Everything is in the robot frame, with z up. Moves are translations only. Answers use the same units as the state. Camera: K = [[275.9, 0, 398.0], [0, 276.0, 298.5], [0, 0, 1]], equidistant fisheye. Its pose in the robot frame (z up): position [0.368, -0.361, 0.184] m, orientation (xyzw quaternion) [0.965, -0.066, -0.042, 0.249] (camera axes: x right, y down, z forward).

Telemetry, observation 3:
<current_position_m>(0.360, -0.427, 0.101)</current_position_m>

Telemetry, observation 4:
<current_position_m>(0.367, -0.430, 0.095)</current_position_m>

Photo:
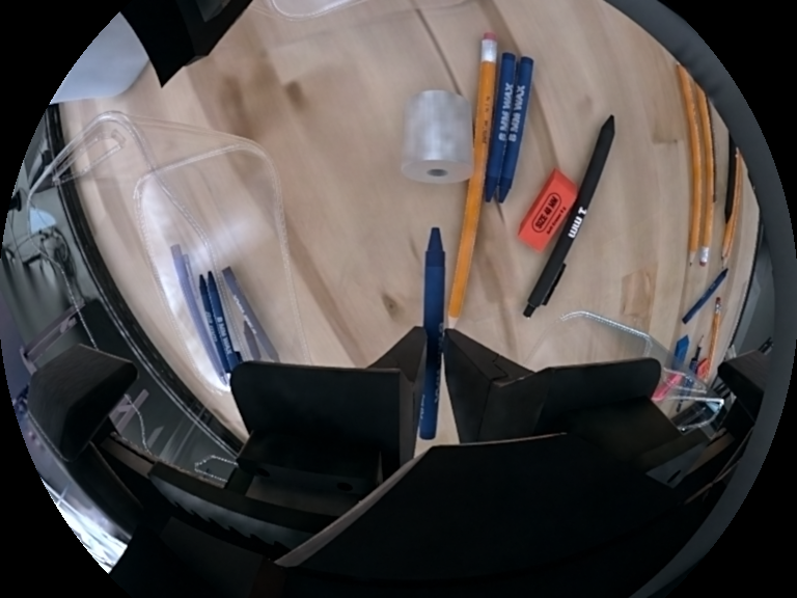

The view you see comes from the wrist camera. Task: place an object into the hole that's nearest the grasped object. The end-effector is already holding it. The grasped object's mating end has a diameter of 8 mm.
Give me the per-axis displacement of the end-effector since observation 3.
(0.007, -0.003, -0.006)
